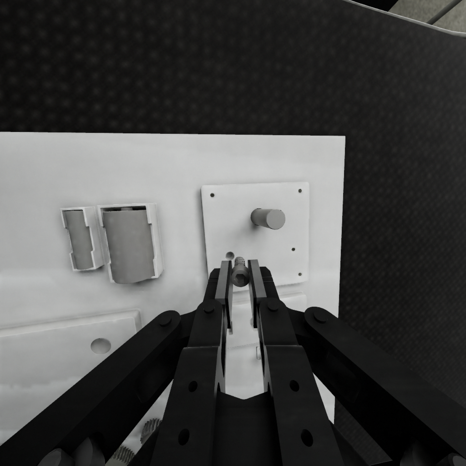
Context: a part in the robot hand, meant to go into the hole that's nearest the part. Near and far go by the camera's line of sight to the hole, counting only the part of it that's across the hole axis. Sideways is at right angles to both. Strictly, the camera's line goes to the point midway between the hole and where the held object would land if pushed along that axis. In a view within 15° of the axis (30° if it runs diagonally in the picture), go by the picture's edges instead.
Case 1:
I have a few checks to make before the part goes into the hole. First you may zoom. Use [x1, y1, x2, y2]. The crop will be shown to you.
[190, 230, 290, 330]
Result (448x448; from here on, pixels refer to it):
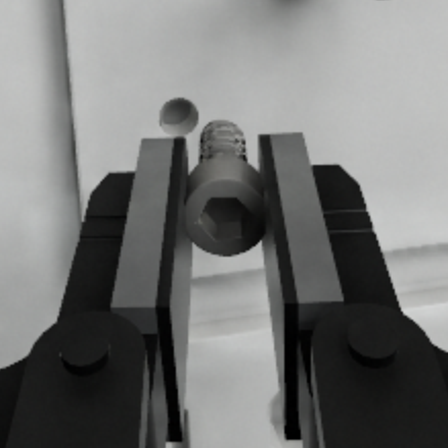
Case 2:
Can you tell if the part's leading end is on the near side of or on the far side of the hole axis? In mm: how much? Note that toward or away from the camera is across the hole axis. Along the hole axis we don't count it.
near side, 2.2 mm
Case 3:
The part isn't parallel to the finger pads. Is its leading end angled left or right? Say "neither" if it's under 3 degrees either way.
neither
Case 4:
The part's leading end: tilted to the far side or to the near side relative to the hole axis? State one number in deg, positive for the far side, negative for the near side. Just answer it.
0
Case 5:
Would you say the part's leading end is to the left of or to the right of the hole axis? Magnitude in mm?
right, 5.3 mm
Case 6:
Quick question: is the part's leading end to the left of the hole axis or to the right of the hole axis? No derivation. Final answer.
right
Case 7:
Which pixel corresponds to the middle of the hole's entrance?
(178, 117)
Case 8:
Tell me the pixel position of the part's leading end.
(222, 139)
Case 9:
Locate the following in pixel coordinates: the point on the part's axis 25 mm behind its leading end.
(225, 207)
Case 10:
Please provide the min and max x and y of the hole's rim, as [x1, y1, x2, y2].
[159, 98, 198, 137]
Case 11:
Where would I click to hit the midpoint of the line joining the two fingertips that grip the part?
(225, 211)
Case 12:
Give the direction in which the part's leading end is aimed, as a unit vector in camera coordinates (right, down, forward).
[0.02, -0.24, 0.97]
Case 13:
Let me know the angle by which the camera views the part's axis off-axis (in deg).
24 degrees
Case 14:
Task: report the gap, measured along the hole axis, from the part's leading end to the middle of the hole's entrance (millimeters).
31.4 mm
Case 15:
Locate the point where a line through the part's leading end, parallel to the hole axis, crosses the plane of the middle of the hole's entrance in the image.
(194, 97)
